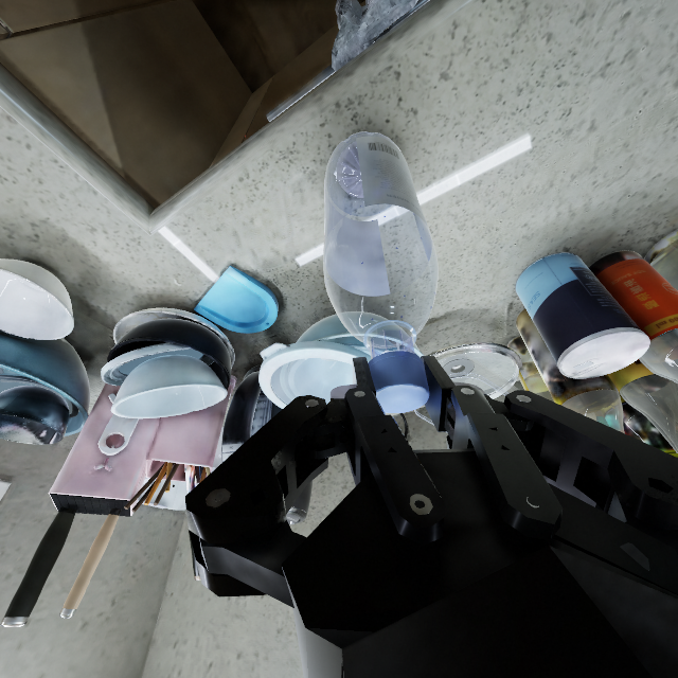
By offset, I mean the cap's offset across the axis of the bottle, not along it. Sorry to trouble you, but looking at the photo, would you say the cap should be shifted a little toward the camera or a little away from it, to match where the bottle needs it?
away
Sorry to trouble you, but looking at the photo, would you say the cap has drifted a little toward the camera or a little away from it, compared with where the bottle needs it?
toward
